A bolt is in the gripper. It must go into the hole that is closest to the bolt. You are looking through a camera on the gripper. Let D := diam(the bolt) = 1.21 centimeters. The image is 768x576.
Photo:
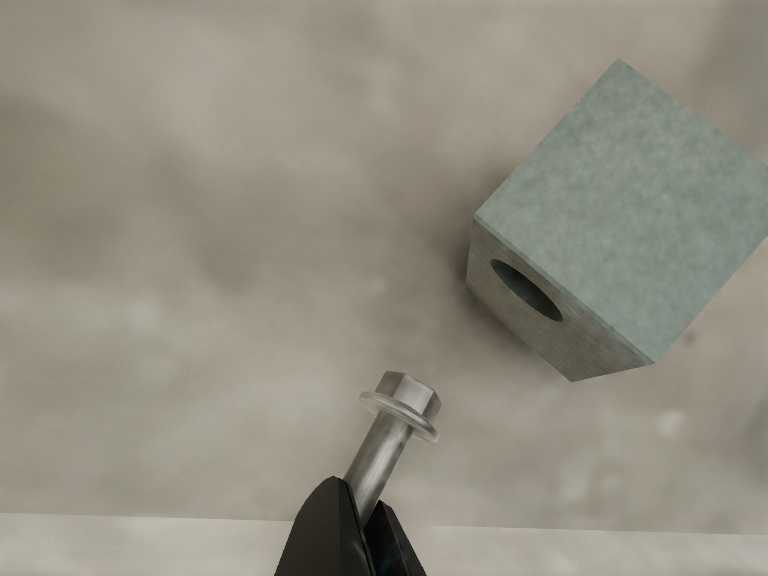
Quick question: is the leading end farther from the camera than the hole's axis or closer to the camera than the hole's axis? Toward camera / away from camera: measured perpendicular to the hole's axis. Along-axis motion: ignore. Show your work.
Leading end at (415, 385), hole at (525, 290)
Gap along the axis ≈ 20.9 mm
Pushed straight in, it lands at (515, 274)
Its miss has a component of 5.5 px closer to the camera
Scale that way ≈ 1.53 px/mm
Offset = 5.5 / 1.53 = 3.6 mm
=> closer

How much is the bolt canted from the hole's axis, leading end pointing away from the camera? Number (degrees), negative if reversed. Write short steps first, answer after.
If it were straight, the bolt would be seen about 91° from end-on
It's seen about 76° from end-on
Its back end leans 91 - 76 = 15° closer to the camera, so its leading end points farther from the camera
=> 15

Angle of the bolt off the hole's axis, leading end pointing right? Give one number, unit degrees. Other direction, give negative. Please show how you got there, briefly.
Leading end at (415, 385)
10 mm back along its center line: (379, 450)
If it were straight, that would be at (365, 439)
The difference has a component of 17.5 px right
At about 7.52 px/mm, that's 17.5 / 7.52 = 2.3 mm
Its back end leans asin(2.3 / 10) = 13° that way, so its leading end points left
=> -13

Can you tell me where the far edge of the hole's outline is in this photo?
(519, 297)

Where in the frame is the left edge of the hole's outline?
(490, 260)

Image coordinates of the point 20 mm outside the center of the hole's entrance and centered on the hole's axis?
(433, 393)

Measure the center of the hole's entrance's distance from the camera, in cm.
9.4 cm

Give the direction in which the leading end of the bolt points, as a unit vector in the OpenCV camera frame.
[0.48, -0.81, 0.34]

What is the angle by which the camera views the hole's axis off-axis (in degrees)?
78 degrees

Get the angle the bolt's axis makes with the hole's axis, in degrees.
20 degrees
